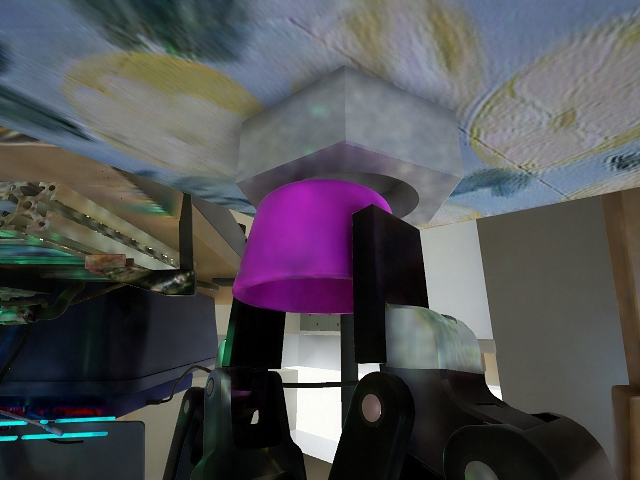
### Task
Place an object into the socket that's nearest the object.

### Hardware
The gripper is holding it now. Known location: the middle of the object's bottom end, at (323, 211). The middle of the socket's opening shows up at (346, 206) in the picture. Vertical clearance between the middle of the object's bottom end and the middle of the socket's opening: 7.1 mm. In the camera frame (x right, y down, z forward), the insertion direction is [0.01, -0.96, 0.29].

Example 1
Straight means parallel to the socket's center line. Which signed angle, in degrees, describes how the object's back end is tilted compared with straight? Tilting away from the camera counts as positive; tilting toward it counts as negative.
-6°
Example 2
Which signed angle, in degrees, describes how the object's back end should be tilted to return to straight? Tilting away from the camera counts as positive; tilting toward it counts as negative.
+6°
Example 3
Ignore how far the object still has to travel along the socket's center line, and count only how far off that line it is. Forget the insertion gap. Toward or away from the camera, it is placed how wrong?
Too much toward the camera
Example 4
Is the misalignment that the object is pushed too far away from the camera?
No
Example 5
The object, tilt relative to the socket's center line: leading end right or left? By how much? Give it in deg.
0°
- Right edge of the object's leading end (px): (385, 210)
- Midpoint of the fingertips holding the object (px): (313, 241)
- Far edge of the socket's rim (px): (344, 229)
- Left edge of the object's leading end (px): (263, 211)
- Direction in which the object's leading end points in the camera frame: [0.02, -0.92, 0.39]
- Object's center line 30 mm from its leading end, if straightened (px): (323, 289)
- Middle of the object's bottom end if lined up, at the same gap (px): (346, 222)
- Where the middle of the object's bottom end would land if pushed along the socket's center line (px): (324, 194)
